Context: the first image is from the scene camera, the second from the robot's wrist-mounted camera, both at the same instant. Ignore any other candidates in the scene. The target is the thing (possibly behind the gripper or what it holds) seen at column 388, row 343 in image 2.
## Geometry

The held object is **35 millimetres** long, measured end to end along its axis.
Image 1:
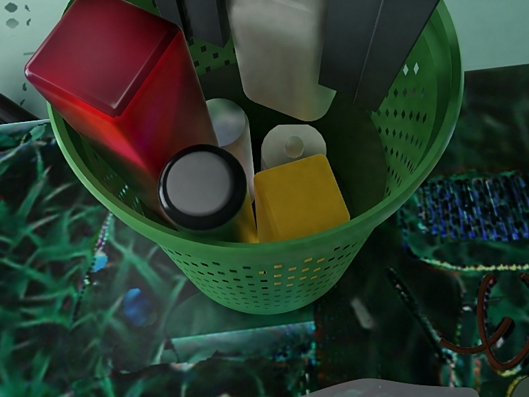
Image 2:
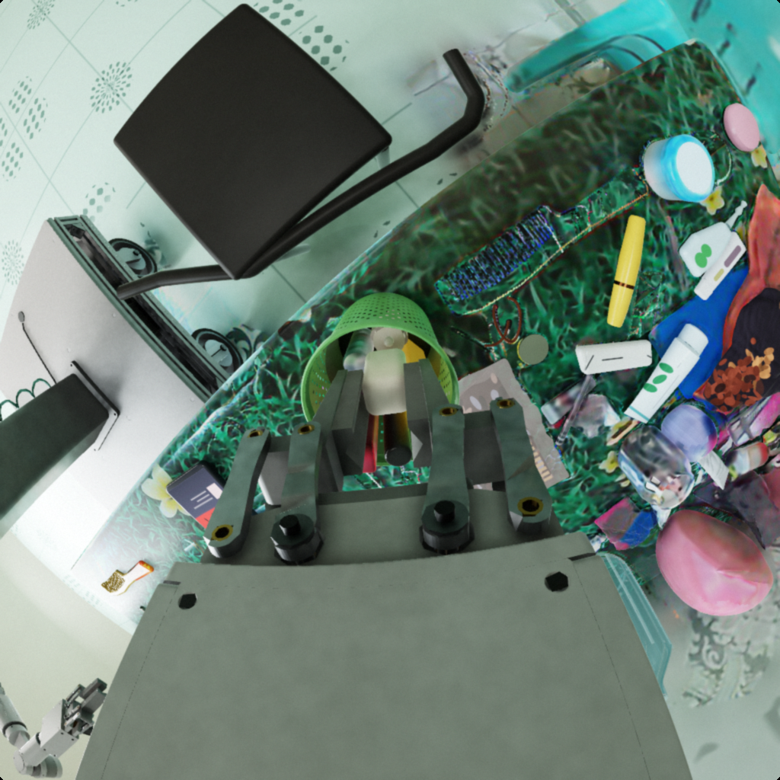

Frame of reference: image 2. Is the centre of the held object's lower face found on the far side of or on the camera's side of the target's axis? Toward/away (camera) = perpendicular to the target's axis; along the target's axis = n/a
far side
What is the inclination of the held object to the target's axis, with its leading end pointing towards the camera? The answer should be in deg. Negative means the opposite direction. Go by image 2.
+4
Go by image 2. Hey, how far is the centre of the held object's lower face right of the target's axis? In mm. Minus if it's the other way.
0
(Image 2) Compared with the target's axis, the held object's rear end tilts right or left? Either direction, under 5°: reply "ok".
ok
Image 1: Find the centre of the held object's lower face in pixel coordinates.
(294, 75)
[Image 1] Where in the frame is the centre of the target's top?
(294, 141)
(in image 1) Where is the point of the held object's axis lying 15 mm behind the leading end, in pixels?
(294, 38)
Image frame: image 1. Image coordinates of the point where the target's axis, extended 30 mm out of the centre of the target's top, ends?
(298, 86)
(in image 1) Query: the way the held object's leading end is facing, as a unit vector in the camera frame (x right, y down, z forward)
[0.06, 0.28, 0.96]
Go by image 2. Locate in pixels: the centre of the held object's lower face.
(386, 366)
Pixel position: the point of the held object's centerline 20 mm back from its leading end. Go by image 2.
(386, 383)
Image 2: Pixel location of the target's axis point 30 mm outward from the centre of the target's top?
(387, 359)
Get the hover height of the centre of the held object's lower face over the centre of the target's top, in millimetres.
37 mm
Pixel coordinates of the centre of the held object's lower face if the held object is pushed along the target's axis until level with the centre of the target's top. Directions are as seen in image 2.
(387, 345)
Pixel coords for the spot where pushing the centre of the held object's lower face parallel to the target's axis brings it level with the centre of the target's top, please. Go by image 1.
(290, 144)
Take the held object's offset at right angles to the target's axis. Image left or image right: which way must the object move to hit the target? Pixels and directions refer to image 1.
Image right
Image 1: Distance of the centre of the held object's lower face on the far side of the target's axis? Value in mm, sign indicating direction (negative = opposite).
-1
